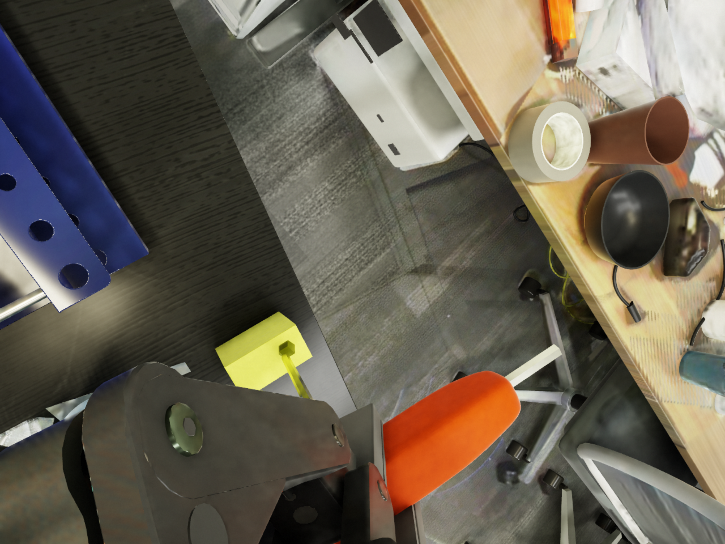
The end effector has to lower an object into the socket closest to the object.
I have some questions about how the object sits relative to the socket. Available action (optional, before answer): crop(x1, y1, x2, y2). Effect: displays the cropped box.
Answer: crop(240, 300, 340, 400)
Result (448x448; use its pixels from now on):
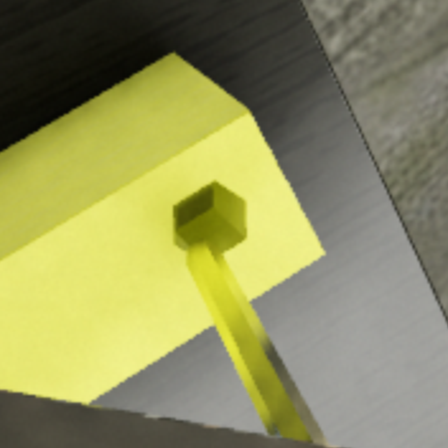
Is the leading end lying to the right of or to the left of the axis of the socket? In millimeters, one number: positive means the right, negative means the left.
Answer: -1.5
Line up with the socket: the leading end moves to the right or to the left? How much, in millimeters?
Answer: 1.5 mm right
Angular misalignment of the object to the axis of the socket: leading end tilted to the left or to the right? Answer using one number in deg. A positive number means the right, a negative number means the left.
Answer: 6
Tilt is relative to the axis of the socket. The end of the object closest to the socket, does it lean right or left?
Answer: It leans right.
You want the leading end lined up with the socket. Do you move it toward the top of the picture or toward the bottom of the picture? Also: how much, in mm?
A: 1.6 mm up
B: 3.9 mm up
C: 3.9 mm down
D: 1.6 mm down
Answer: B
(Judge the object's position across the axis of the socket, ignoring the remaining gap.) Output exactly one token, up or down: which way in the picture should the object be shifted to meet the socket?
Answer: up
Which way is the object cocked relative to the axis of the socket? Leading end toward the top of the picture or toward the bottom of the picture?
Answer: down
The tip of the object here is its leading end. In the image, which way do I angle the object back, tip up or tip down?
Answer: Tip up
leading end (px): (201, 254)
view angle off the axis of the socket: 22°
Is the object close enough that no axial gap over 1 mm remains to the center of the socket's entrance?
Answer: yes
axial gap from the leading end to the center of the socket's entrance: 0.8 mm
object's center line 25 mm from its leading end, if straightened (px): (255, 312)
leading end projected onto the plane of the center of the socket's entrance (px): (199, 253)
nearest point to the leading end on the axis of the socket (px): (211, 224)
